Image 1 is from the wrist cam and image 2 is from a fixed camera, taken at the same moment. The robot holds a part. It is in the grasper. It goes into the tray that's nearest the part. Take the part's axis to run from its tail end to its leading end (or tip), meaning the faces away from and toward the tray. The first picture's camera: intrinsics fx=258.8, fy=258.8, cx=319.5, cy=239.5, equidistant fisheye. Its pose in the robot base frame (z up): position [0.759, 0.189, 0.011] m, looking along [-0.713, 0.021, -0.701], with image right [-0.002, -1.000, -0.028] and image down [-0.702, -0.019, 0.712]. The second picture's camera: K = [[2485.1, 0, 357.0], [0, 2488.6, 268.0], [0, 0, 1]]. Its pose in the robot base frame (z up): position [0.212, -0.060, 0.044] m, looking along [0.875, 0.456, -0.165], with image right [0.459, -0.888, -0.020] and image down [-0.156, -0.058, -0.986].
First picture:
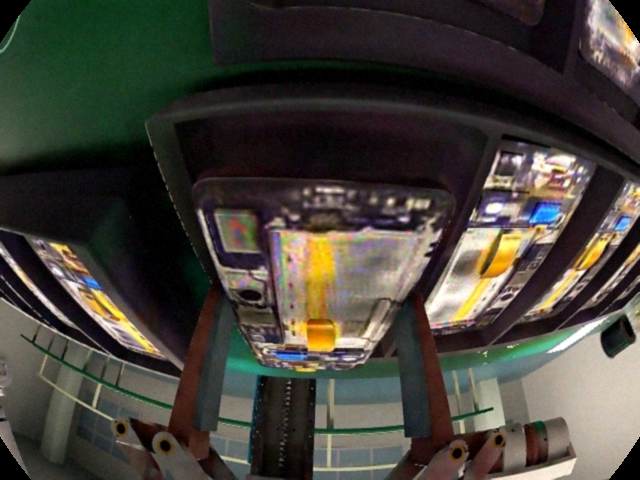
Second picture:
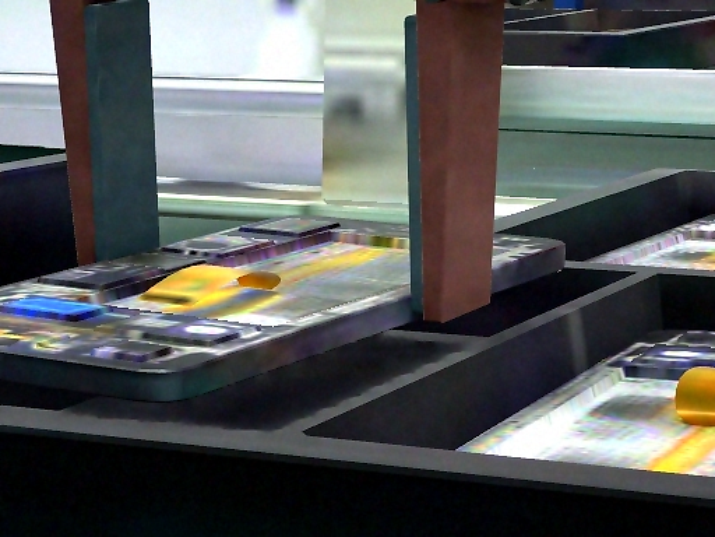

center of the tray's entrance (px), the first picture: (328, 300)
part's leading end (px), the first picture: (315, 315)
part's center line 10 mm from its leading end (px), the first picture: (314, 333)
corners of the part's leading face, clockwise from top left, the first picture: (193, 167), (455, 181), (360, 362), (260, 359)
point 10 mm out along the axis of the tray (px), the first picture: (327, 318)
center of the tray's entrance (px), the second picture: (284, 325)
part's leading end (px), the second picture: (241, 307)
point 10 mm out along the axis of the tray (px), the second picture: (283, 277)
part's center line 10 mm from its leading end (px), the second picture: (241, 259)
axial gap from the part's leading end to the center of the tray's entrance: 4.5 mm
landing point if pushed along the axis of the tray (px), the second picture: (242, 329)
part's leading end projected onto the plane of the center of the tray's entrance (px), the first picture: (315, 307)
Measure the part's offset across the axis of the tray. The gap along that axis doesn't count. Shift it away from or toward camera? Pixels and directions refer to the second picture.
Away
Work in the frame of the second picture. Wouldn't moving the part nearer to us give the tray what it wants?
No
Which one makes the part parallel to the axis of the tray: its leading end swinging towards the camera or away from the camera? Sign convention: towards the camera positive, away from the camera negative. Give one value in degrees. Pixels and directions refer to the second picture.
0.9
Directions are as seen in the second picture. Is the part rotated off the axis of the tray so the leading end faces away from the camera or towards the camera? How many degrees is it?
away, 0.9°
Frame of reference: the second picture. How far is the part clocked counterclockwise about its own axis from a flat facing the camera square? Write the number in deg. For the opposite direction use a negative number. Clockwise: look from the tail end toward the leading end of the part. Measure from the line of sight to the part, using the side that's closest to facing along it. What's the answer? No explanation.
-33.5
